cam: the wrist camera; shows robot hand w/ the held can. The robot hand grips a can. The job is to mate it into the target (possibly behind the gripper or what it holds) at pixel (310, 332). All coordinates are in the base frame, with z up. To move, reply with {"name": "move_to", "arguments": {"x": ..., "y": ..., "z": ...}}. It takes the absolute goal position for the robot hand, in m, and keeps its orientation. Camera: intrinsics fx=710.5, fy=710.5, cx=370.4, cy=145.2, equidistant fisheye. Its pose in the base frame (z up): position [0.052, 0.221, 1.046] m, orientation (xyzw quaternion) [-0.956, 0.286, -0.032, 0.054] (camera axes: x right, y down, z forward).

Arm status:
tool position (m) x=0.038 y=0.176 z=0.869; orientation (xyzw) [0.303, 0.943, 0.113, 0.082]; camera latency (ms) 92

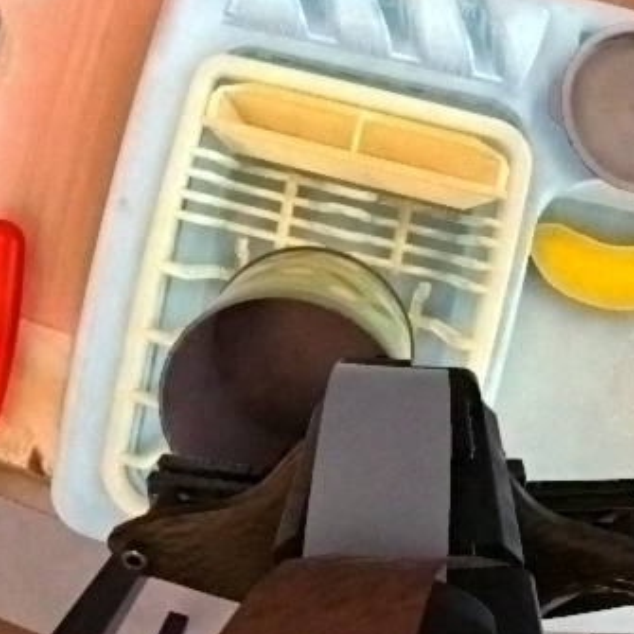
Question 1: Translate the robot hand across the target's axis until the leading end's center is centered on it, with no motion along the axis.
{"name": "move_to", "arguments": {"x": 0.038, "y": 0.178, "z": 0.869}}

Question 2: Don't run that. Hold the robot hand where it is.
{"name": "move_to", "arguments": {"x": 0.038, "y": 0.176, "z": 0.869}}
